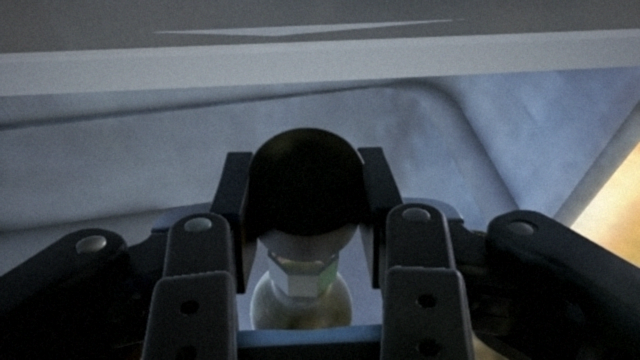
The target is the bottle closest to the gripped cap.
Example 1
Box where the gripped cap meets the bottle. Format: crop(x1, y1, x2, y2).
crop(200, 110, 450, 360)
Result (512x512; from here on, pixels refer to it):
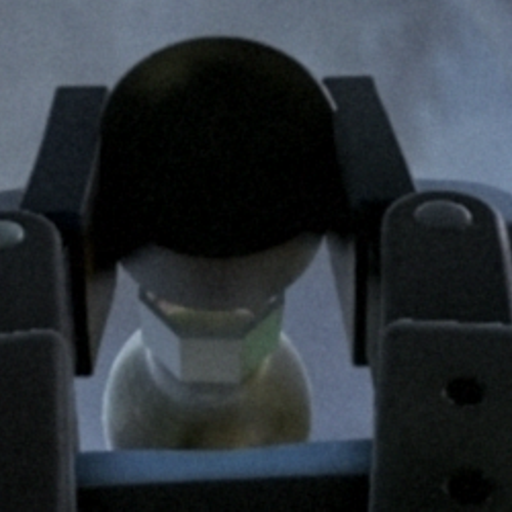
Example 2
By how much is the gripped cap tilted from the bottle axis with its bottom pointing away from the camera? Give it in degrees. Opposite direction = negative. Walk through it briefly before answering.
If it were straight, the gripped cap would be seen about 33° from end-on
It's seen about 26° from end-on
Its back end leans 33 - 26 = 7° nearer to the camera, so its bottom points further from the camera
=> +7
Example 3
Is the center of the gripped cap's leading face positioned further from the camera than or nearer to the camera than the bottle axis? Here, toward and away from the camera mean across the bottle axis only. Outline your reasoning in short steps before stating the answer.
Bottom at (216, 206), bottle at (212, 273)
Gap along the axis ≈ 31.9 mm
Pushed straight on, it lands at (215, 316)
Its miss has a component of 42.5 px nearer to the camera
Scale that way ≈ 5.42 px/mm
Offset = 42.5 / 5.42 = 7.8 mm
=> nearer
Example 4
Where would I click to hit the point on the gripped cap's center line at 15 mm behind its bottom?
(217, 153)
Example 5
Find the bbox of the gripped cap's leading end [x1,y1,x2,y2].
[104, 109, 327, 313]
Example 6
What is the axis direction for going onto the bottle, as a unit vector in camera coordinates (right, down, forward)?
[-0.03, 0.60, 0.80]
